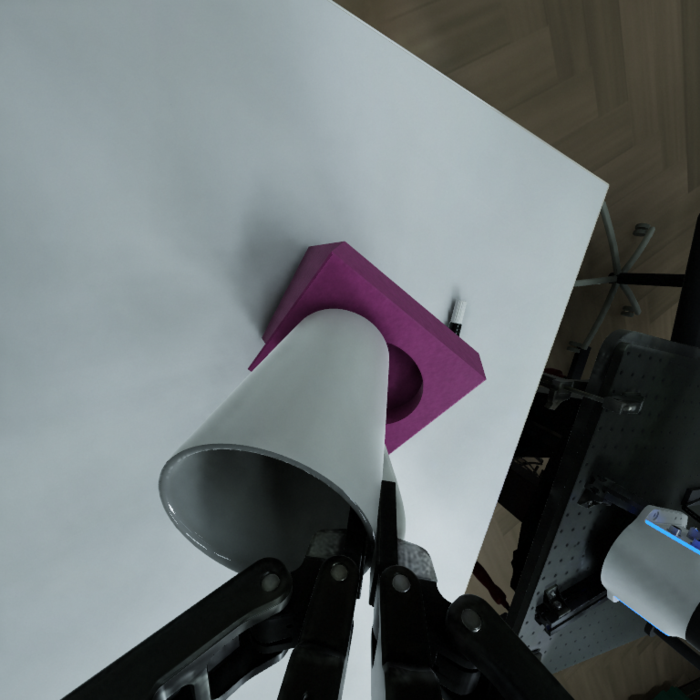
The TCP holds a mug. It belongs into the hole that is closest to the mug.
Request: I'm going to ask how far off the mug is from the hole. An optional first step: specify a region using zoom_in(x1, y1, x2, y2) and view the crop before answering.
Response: zoom_in(140, 220, 510, 590)
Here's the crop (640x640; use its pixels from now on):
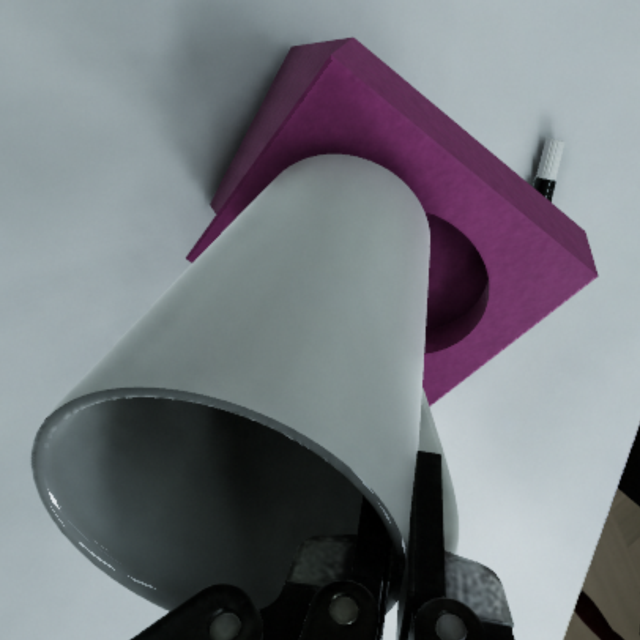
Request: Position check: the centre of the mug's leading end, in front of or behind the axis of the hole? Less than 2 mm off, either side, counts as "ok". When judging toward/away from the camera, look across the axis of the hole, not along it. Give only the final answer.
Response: In front
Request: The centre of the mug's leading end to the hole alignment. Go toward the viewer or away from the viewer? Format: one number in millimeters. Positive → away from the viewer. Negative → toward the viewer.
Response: 16.7
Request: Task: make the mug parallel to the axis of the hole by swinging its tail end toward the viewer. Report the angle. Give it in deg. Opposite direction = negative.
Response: 2
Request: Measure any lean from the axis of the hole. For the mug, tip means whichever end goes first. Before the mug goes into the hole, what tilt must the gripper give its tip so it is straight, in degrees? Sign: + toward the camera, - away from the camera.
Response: -2°
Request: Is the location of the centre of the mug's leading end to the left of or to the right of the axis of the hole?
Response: Left
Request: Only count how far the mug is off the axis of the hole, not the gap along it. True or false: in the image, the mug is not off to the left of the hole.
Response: False
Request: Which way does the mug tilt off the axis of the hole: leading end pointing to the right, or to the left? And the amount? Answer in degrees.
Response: 1° left
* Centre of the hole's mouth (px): [400, 285]
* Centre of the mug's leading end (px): [343, 234]
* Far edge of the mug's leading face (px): [322, 298]
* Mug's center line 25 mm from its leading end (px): [328, 268]
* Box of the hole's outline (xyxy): [316, 207, 489, 354]
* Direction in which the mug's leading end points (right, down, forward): [0.20, -0.49, 0.85]
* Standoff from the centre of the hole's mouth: 4.5 mm
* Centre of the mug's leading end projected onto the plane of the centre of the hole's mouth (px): [346, 229]
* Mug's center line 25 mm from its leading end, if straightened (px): [327, 265]
